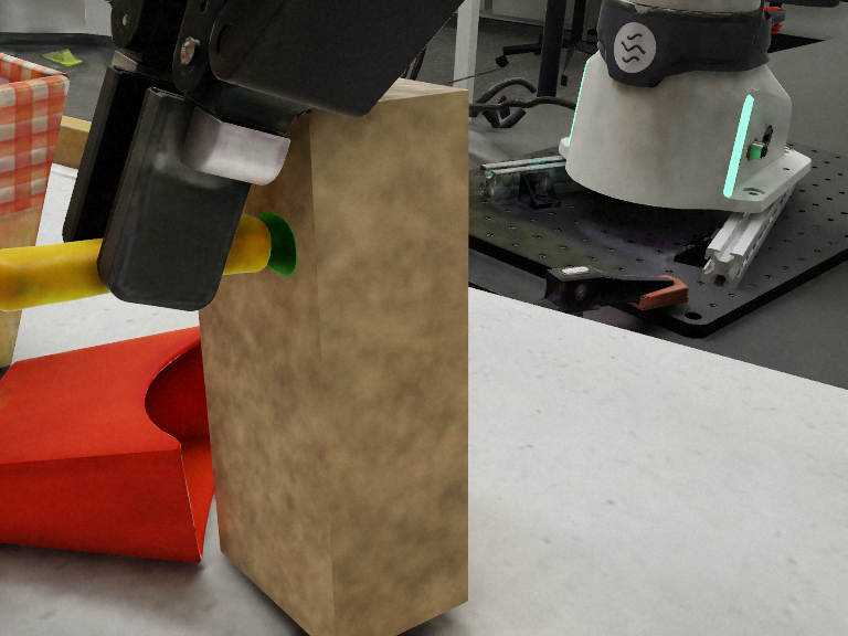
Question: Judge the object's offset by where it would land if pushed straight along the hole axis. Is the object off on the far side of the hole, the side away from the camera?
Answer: Yes
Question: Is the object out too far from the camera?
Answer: Yes
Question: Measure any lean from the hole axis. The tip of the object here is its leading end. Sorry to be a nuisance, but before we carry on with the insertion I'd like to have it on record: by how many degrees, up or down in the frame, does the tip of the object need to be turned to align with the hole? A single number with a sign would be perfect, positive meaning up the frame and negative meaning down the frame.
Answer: +3°
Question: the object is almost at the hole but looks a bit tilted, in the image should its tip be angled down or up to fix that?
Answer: its tip should be angled up.
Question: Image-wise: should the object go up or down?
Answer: Down
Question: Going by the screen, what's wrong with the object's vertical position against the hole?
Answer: It's high
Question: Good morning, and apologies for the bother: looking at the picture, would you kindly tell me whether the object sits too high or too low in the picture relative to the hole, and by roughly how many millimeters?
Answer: Too high, by 1.3 mm
